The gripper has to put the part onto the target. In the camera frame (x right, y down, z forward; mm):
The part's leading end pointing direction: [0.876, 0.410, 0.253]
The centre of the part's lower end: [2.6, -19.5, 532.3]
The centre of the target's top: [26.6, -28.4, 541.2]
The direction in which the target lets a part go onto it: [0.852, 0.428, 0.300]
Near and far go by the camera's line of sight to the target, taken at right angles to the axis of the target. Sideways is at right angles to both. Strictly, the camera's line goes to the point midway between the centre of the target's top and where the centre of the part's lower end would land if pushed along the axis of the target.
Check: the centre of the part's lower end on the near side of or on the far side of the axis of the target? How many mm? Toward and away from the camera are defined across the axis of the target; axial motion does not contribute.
Near side, 4 mm
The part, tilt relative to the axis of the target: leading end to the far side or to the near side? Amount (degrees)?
Near side, 2.7 degrees
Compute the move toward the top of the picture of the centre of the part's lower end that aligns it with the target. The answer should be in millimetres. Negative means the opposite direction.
18
